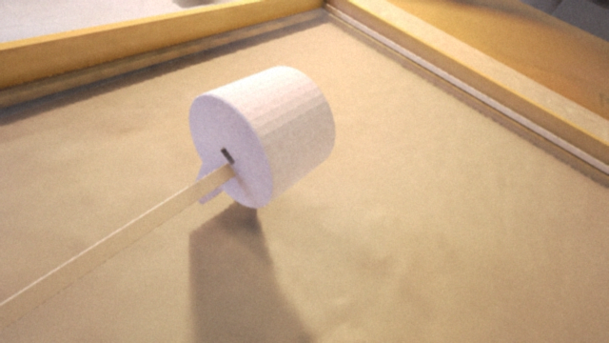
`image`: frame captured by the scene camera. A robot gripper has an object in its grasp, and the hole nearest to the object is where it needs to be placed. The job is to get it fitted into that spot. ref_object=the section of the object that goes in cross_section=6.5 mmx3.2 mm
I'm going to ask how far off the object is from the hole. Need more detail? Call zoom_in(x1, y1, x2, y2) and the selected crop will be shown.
zoom_in(170, 130, 270, 230)
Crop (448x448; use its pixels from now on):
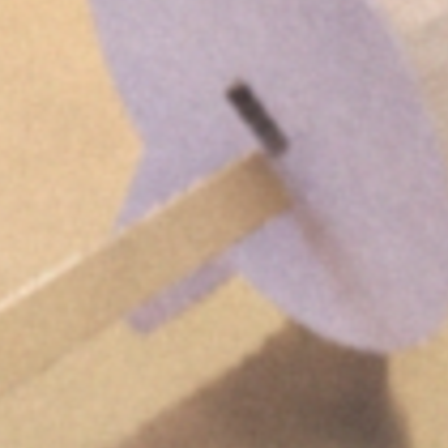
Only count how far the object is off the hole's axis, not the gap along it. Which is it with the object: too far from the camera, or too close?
Too far from the camera, 2.7 mm.
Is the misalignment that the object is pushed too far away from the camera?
Yes
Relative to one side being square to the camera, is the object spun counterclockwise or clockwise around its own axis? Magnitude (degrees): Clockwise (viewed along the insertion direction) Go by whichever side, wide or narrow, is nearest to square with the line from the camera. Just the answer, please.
Clockwise, 2°
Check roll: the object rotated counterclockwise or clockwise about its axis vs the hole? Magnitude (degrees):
Clockwise, 10°
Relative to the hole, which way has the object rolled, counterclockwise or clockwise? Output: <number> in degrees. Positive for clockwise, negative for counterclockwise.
+10
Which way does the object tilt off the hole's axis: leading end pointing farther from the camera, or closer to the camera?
Closer
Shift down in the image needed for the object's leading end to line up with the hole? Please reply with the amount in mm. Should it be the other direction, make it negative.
-4.8
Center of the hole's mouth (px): (257, 119)
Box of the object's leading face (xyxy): [245, 145, 297, 209]
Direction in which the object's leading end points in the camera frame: [0.66, -0.53, 0.53]
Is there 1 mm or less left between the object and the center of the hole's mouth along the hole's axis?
Yes
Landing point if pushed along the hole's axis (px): (275, 175)
